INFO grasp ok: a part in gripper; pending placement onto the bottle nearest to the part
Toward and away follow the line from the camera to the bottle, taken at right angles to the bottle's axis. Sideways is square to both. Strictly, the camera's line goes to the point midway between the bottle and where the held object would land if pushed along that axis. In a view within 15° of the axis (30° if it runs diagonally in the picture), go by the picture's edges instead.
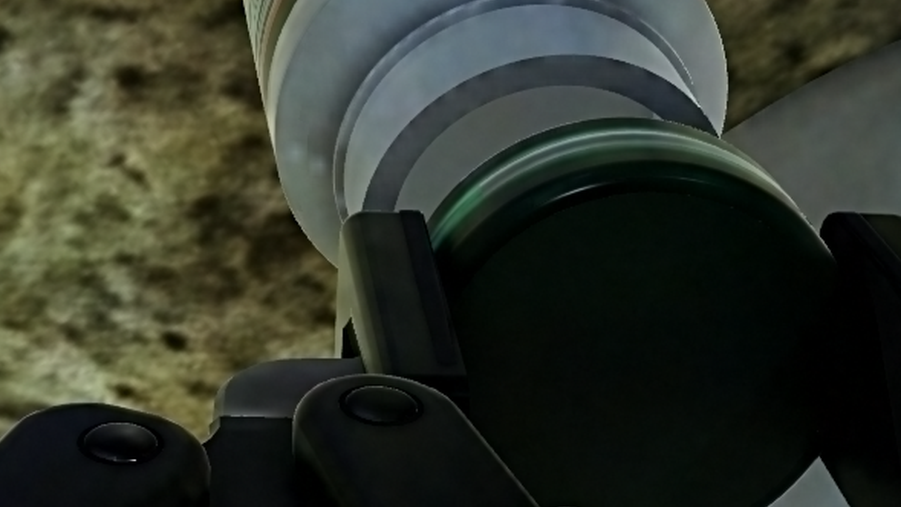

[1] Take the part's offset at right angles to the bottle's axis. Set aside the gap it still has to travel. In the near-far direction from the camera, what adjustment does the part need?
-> Move it nearer the camera.
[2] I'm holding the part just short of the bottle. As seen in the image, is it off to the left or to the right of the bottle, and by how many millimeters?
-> To the right, 1.8 mm
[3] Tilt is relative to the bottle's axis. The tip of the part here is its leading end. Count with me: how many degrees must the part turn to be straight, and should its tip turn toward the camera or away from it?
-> 10 degrees, toward the camera.
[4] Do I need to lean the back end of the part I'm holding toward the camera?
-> No.
